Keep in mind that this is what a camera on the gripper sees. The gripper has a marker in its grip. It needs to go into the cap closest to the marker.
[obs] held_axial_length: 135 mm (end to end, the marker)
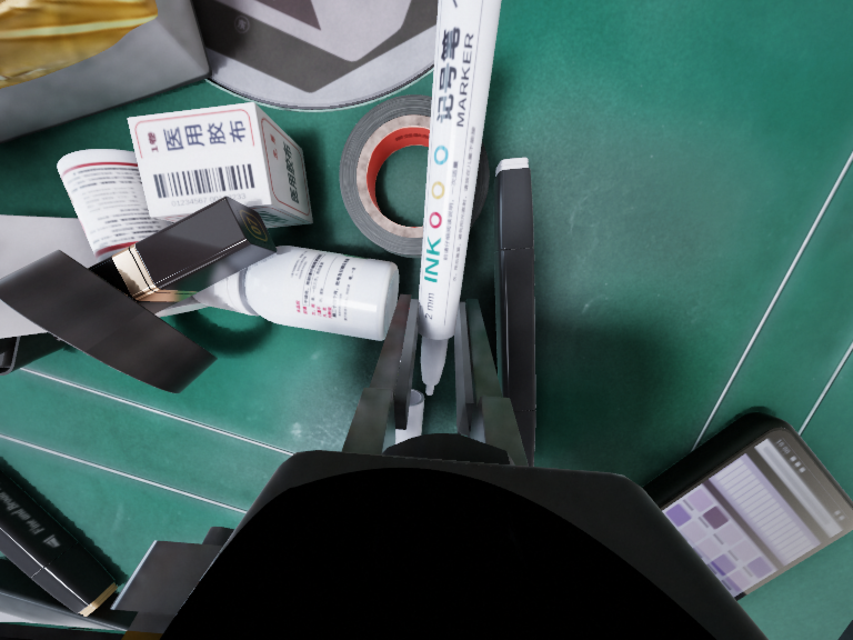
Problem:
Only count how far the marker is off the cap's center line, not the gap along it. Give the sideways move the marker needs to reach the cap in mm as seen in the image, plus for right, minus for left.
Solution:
-9.1 mm
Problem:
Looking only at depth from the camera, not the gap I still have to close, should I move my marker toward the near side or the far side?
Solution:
Toward the far side.
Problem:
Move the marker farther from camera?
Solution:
Yes
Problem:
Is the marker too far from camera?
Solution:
No
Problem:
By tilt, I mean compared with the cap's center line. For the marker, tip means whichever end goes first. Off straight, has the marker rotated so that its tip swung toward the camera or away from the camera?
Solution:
Away from the camera
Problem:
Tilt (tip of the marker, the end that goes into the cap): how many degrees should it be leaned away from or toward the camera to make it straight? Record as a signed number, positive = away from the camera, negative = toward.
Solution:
-9°
